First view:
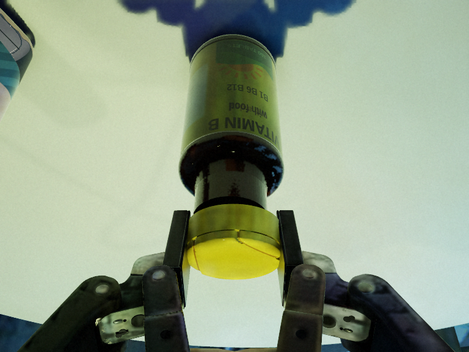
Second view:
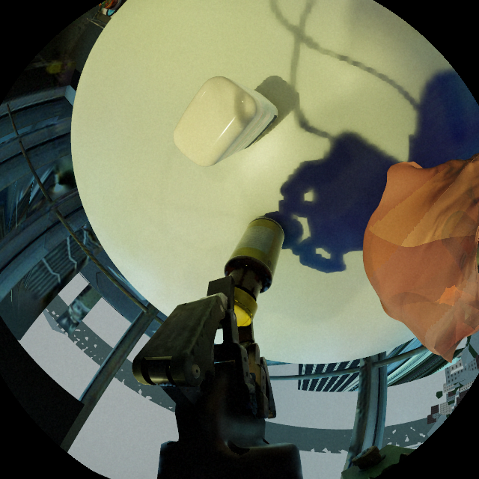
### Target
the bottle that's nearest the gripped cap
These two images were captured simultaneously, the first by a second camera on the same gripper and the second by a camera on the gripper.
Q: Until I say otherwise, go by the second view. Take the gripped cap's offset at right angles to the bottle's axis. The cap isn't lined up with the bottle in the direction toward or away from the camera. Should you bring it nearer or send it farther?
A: Nearer

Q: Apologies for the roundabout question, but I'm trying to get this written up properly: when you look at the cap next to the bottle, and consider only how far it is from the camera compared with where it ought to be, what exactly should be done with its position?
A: Move it closer to the camera

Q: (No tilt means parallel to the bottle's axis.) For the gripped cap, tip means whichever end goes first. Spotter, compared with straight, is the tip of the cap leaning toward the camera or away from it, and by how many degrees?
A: Toward the camera, 3.8°

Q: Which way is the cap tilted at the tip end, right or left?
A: Right

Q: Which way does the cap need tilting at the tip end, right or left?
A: Left

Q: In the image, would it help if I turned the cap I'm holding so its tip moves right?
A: No
